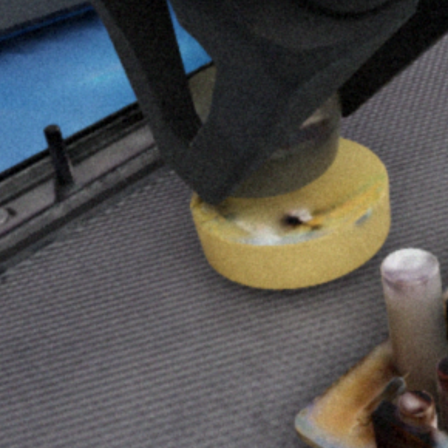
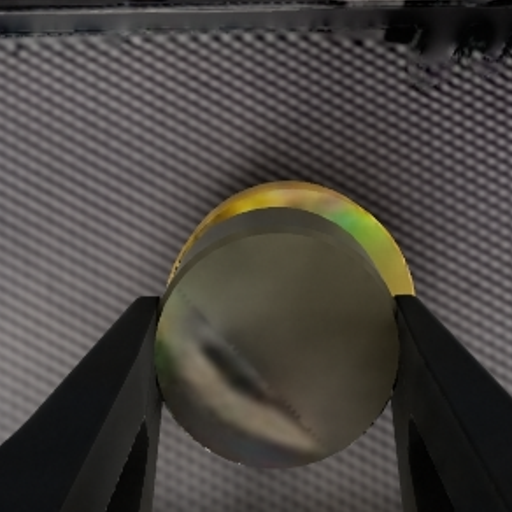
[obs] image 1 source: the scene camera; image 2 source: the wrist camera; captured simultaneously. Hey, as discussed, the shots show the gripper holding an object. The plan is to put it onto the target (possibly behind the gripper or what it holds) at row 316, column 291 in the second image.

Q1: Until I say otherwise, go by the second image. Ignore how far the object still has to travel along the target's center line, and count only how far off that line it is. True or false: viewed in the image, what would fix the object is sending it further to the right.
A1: True
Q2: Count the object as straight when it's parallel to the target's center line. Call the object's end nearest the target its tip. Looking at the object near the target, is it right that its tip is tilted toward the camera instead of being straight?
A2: Yes
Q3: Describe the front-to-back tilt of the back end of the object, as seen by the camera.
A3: Leaning away from the camera
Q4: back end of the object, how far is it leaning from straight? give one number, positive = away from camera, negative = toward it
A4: +9°
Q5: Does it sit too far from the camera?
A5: No.
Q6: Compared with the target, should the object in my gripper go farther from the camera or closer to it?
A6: It should go farther from the camera.
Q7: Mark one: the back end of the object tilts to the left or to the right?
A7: left
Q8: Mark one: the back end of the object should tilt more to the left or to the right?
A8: right
